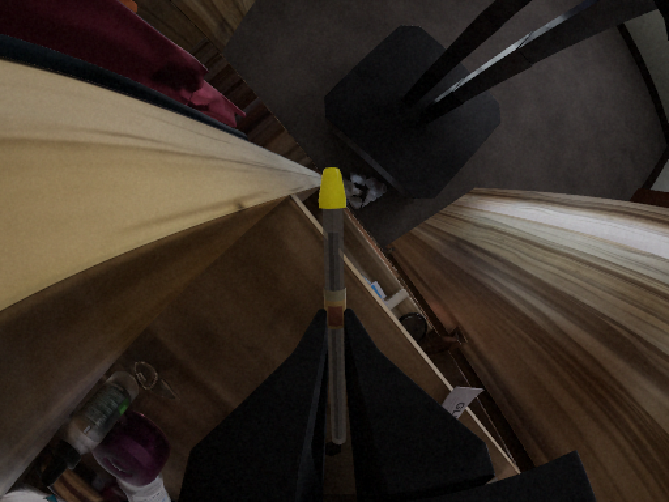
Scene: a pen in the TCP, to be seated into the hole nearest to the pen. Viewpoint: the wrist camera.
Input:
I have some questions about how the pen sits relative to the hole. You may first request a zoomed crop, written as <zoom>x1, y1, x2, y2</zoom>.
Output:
<zoom>260, 362, 400, 502</zoom>
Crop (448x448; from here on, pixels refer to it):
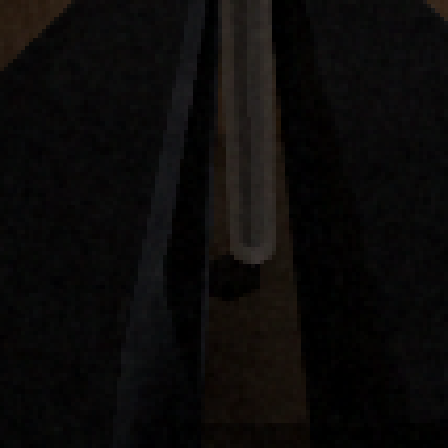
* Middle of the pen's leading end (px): (253, 250)
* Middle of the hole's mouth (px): (229, 277)
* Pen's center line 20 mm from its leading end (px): (250, 167)
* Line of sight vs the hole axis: 37°
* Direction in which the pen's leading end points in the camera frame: [0.03, 0.97, 0.24]
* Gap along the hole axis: 1.2 mm
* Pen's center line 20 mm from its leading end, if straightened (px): (248, 167)
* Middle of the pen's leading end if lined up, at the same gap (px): (228, 273)
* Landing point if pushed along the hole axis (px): (253, 254)
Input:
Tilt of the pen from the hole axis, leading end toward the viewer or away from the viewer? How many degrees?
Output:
0°
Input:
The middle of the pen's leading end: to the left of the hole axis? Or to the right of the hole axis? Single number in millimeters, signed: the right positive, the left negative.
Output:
+4.0
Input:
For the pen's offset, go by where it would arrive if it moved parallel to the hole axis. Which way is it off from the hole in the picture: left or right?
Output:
Right
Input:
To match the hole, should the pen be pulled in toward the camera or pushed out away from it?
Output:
Pulled in
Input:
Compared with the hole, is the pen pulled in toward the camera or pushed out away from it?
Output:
Pushed out
